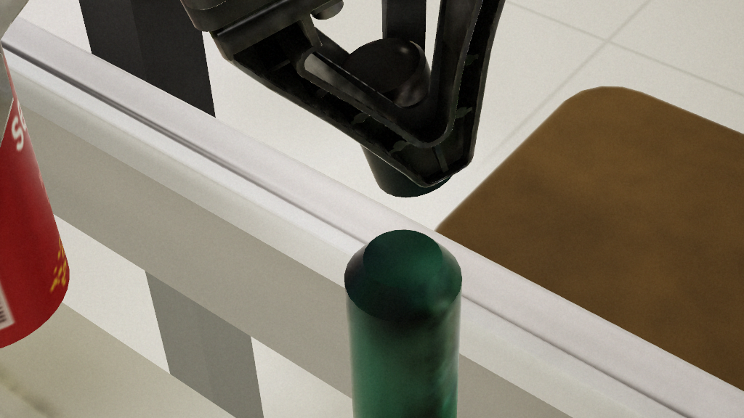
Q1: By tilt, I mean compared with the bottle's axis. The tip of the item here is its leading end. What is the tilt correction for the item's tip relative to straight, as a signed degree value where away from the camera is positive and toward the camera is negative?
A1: -2°
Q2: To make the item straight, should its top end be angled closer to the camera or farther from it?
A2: It should be angled farther from the camera.
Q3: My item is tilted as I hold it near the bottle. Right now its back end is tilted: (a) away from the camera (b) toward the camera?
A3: b
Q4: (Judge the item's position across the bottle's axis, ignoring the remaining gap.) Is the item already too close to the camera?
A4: No
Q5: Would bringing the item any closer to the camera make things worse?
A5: No
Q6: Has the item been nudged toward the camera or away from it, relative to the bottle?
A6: Away from it
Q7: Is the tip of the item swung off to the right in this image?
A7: Yes.
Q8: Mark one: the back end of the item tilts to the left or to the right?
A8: left
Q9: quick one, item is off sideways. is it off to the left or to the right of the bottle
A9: to the right
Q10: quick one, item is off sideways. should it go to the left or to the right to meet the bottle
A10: to the left
